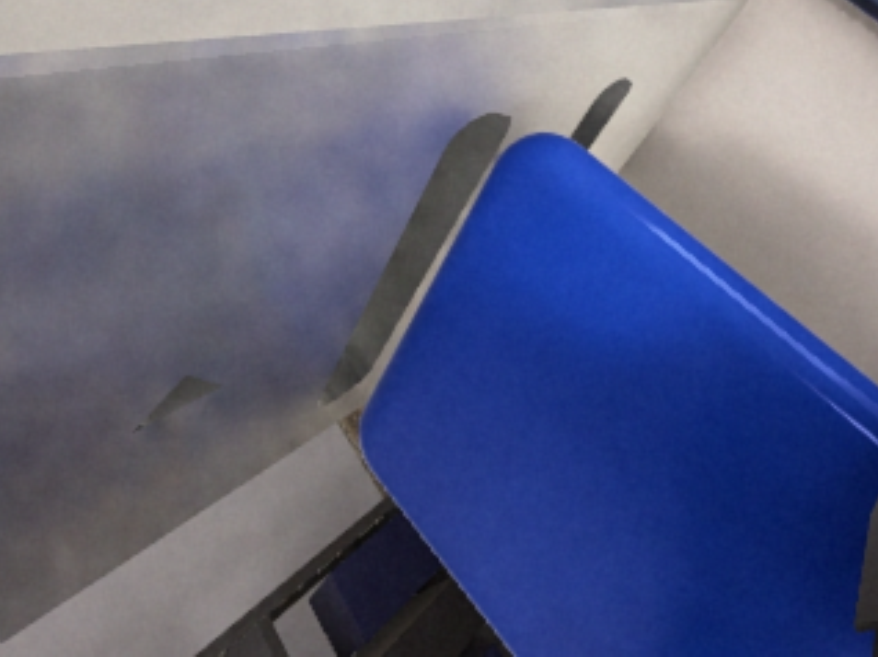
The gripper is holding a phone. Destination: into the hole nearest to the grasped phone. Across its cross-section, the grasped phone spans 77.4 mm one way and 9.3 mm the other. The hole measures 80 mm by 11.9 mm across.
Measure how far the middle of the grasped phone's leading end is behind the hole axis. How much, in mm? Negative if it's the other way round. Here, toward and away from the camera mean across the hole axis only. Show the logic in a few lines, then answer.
Leading end at x=427, y=295, hole at x=398, y=287
Gap along the axis ≈ 4.1 mm
Pushed straight in, it lands at x=412, y=276
Its miss has a component of 0.5 px toward the viewer
Scale that way ≈ 1.87 px/mm
Offset = 0.5 / 1.87 = 0.3 mm
Answer: -0.3
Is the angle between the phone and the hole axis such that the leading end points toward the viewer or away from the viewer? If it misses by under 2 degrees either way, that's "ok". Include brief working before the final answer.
If it were straight, the phone would be seen about 74° from end-on
It's seen about 73° from end-on
Its tail end leans 74 - 73 = 1° toward the viewer, so its leading end points away from the viewer
Answer: ok
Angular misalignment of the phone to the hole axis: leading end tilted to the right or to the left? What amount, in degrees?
6 degrees left
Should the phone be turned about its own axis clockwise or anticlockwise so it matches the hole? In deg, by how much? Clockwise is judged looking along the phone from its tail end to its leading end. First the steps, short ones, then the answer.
Across its leading end, its midline runs from x=413, y=303 to x=440, y=288
Matched to the hole, that would run from x=412, y=305 to x=440, y=286
So it's rolled about 7° clockwise
Answer: 7 degrees anticlockwise
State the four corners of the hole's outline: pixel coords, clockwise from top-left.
x=458, y=121, x=523, y=104, x=364, y=381, x=312, y=414
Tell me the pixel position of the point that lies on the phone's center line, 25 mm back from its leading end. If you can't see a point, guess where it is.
x=537, y=413
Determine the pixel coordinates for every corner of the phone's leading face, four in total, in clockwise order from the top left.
x=502, y=134, x=528, y=127, x=374, y=407, x=348, y=426
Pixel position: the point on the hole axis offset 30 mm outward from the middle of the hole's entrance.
x=513, y=446
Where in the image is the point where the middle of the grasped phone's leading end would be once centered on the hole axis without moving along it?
x=412, y=307
